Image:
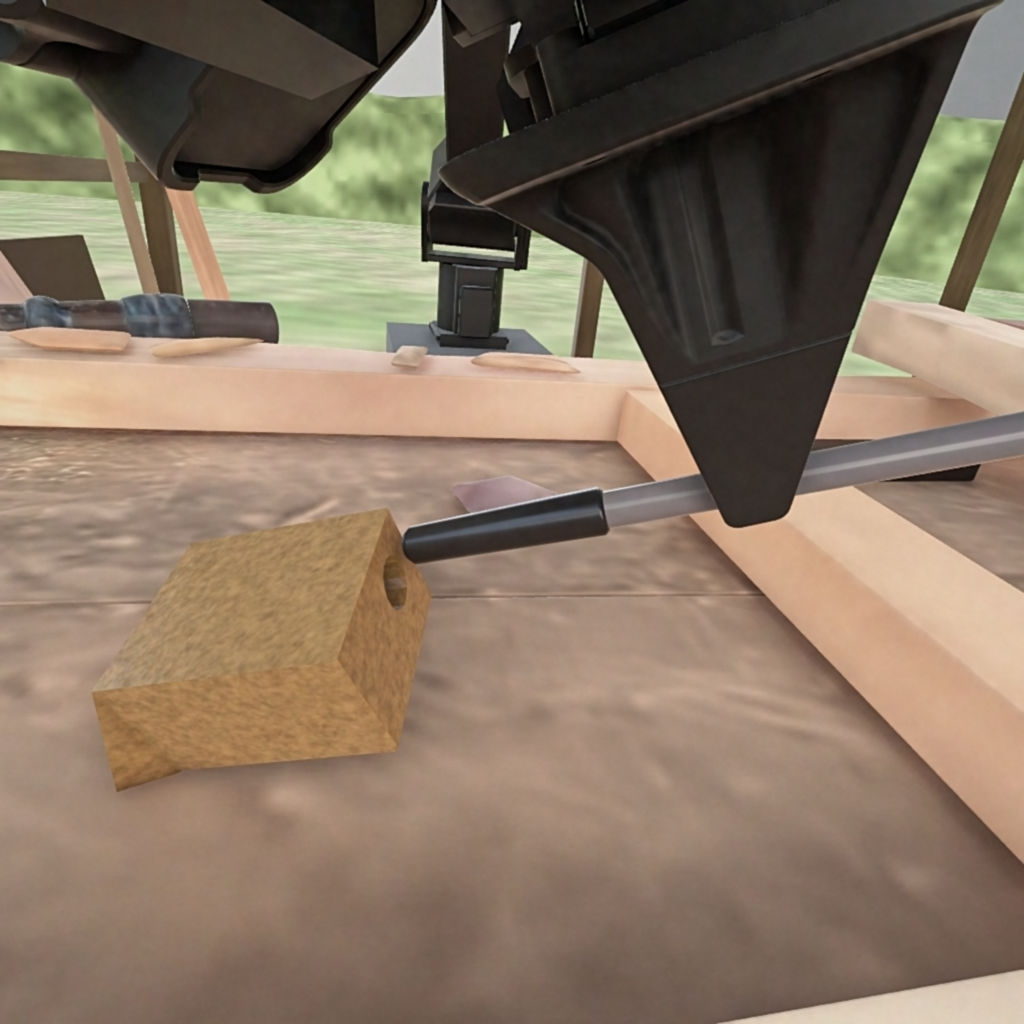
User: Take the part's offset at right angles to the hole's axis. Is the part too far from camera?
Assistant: No
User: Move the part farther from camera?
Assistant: Yes
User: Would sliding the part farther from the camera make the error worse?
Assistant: No
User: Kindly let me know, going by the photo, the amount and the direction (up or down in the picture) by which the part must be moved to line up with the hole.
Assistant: Down, 7.2 mm
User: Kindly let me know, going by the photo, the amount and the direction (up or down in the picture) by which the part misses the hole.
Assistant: Up, 7.2 mm
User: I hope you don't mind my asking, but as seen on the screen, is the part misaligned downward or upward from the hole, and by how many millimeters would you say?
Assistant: Upward, 7.2 mm
